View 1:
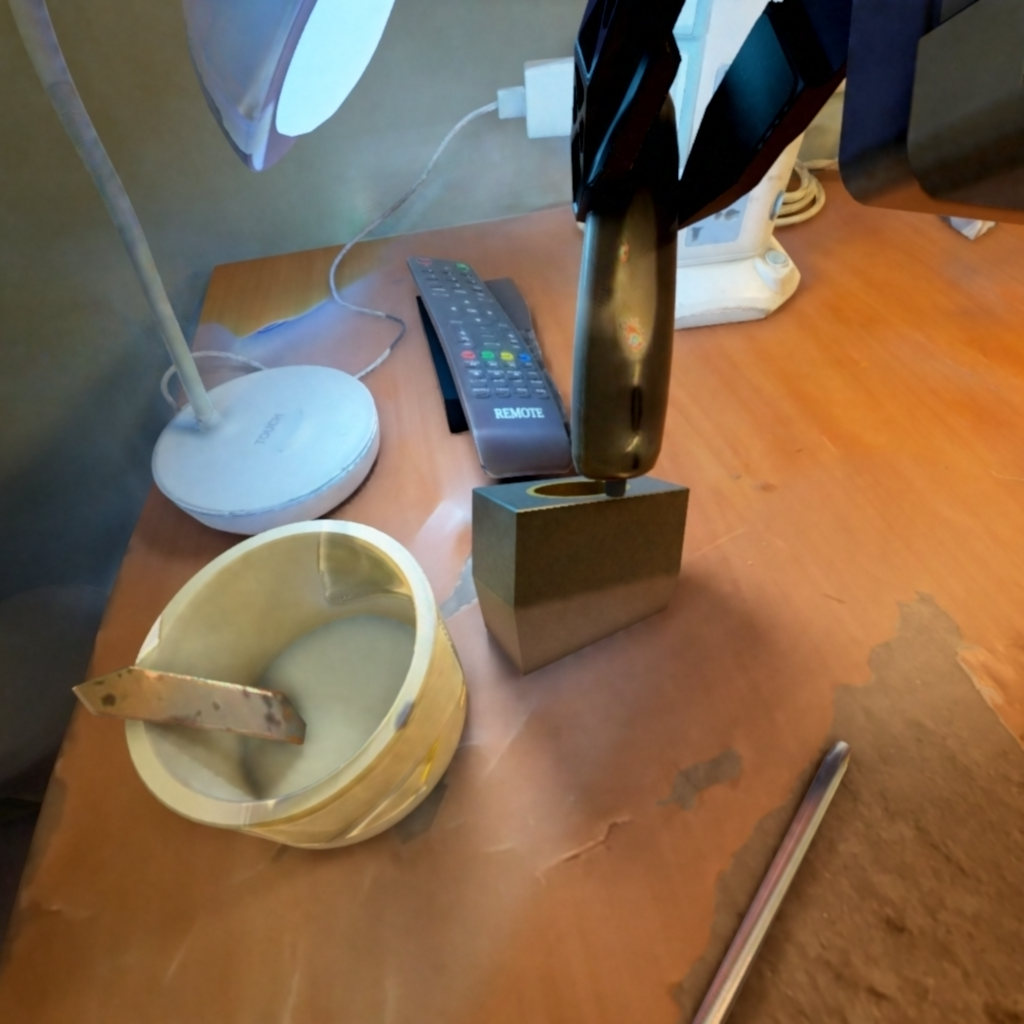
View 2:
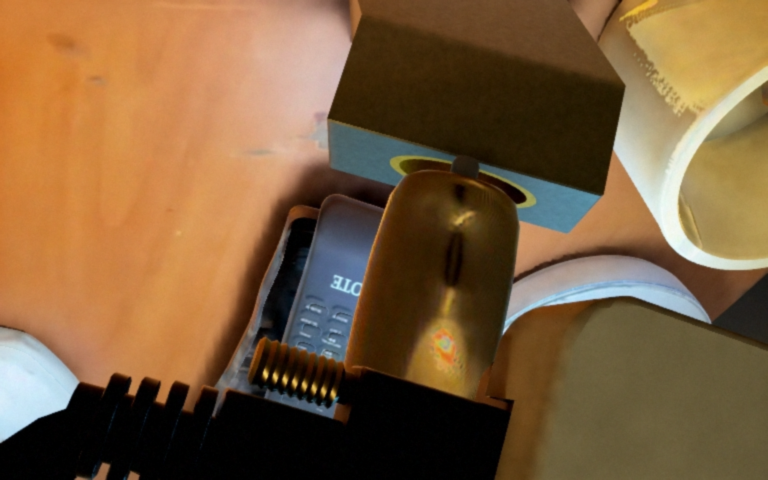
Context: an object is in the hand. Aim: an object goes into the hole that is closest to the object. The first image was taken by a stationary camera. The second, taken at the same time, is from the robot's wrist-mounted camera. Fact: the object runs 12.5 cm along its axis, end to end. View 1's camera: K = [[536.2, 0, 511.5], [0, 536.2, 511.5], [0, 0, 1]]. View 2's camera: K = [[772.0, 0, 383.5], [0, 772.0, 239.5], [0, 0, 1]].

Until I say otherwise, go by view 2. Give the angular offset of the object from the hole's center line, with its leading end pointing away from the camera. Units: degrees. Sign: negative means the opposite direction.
+1
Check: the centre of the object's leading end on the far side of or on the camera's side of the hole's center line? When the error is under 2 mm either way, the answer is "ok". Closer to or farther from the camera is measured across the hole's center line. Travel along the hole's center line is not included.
camera's side
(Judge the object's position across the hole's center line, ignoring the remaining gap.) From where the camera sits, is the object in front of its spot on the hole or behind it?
in front
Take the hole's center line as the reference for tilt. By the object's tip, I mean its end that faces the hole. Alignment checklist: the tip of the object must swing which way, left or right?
right
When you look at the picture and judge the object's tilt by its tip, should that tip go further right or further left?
The tip should go further right.
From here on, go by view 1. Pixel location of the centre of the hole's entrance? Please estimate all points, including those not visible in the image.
[579, 488]
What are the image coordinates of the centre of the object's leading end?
[614, 495]
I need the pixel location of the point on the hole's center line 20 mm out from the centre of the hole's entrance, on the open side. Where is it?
[582, 435]
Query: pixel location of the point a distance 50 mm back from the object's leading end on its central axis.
[624, 345]
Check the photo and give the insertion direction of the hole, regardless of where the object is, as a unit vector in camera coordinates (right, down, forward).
[-0.02, 0.96, 0.28]
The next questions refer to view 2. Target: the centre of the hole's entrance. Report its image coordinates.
[462, 182]
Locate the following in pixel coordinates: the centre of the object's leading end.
[466, 161]
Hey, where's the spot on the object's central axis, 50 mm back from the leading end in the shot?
[425, 339]
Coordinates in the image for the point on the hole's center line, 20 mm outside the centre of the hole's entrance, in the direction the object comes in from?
[446, 245]
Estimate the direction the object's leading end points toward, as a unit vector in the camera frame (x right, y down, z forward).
[0.24, -0.92, 0.31]
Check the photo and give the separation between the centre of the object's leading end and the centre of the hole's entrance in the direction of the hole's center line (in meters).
0.0018 m
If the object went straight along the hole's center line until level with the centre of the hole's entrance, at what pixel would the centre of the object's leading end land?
[468, 155]
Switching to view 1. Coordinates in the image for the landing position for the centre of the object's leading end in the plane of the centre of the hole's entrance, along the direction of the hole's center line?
[614, 499]
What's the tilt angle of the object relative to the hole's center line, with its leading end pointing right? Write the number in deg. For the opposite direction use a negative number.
+1
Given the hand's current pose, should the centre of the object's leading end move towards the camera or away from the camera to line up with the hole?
away
